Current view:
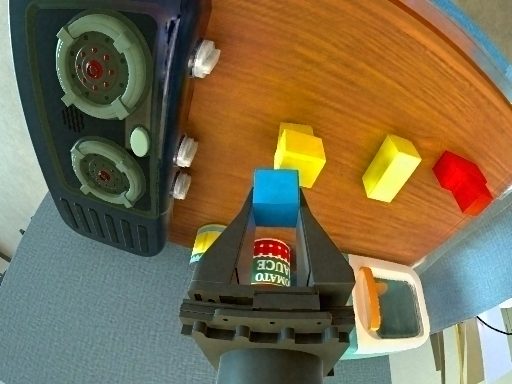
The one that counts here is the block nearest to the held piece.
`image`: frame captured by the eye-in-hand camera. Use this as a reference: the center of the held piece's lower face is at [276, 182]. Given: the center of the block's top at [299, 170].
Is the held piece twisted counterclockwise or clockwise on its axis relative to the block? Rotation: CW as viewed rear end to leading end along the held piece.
counterclockwise

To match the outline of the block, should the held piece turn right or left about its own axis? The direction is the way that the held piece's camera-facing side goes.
right

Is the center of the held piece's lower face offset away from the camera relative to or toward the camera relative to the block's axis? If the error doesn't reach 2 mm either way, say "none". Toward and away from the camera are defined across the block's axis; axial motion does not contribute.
away

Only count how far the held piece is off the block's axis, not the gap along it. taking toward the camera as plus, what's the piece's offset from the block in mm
-4.9 mm

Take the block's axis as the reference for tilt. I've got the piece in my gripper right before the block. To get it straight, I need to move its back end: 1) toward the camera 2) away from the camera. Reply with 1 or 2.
1

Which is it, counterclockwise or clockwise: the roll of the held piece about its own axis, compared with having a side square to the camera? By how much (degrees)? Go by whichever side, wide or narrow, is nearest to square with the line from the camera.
0°
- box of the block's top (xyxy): [273, 149, 326, 189]
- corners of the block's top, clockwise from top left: [284, 149], [326, 161], [311, 189], [273, 180]
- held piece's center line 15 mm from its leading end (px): [276, 198]
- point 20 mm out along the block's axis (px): [300, 190]
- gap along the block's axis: 6.7 mm
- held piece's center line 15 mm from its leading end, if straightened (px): [275, 197]
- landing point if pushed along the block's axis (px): [276, 175]
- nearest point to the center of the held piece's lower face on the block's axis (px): [299, 177]
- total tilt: 6°
